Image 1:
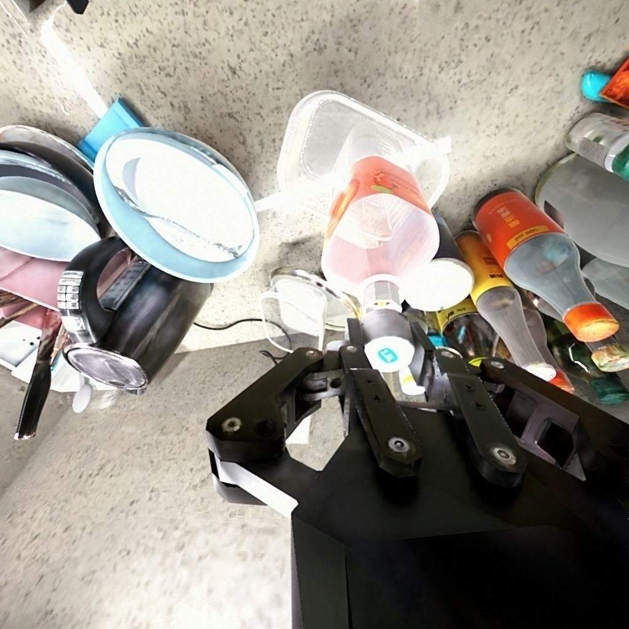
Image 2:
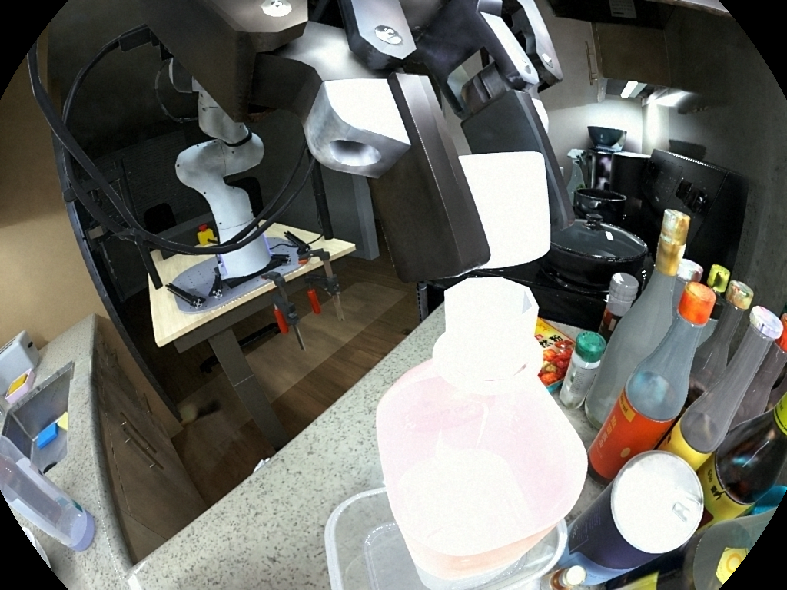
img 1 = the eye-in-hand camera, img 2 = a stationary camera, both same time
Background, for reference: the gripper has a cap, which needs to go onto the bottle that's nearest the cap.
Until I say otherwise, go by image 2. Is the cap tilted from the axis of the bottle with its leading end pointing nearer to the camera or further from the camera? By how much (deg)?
Nearer, 5°
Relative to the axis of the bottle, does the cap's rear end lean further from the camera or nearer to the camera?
Further
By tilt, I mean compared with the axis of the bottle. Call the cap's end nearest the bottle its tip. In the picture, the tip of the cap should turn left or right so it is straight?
left
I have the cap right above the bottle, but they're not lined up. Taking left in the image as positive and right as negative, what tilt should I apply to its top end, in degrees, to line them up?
-3°
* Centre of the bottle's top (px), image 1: [381, 313]
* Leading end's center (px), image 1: [382, 328]
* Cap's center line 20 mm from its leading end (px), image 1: [387, 352]
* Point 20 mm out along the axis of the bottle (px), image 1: [384, 337]
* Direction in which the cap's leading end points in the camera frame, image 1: [0.07, -0.65, 0.76]
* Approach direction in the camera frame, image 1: [0.10, -0.71, 0.69]
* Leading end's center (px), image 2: [484, 247]
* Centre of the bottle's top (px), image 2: [490, 298]
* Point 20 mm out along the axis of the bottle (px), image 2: [491, 224]
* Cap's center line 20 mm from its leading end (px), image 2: [477, 164]
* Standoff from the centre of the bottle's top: 14 mm
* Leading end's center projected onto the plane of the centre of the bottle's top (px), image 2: [483, 297]
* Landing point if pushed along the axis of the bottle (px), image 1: [381, 311]
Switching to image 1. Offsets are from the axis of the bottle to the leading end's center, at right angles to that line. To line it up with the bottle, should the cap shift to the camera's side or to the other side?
the other side
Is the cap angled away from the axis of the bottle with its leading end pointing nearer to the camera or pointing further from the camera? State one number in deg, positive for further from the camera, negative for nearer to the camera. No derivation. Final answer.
5
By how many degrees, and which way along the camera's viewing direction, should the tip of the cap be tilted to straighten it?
5° toward the camera
